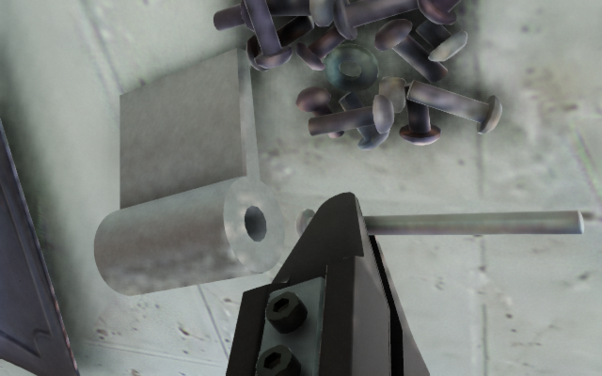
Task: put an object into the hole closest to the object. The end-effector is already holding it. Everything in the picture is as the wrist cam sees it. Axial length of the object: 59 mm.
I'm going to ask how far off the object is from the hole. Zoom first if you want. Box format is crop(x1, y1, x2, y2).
crop(190, 66, 500, 376)
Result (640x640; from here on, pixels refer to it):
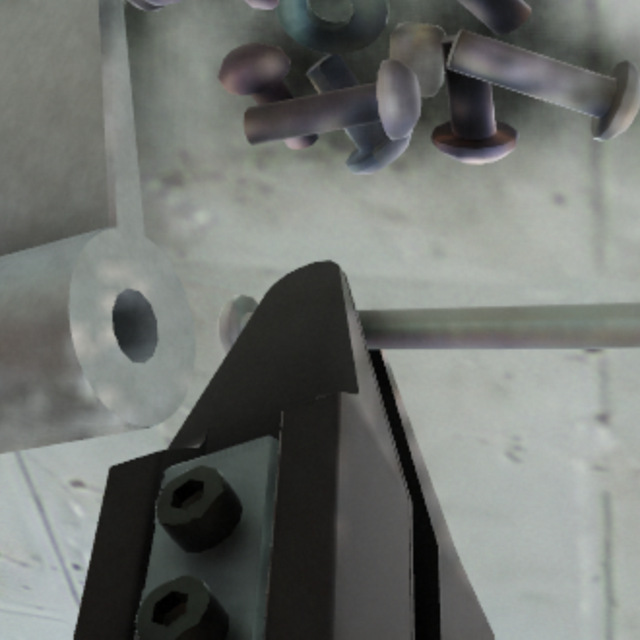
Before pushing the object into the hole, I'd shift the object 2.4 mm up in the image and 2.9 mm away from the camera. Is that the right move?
No. Swing the object's back end 8 degrees up in the image and 10 degrees away from the camera, pivoting on its leading end. Then make that move, and guide it straight in.
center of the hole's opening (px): (135, 325)
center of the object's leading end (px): (229, 328)
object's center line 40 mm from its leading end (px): (578, 321)
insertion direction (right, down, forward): [-0.82, 0.20, 0.54]
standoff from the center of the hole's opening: 13.8 mm
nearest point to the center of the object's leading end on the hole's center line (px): (239, 302)
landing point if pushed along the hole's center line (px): (124, 350)
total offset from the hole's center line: 3.7 mm
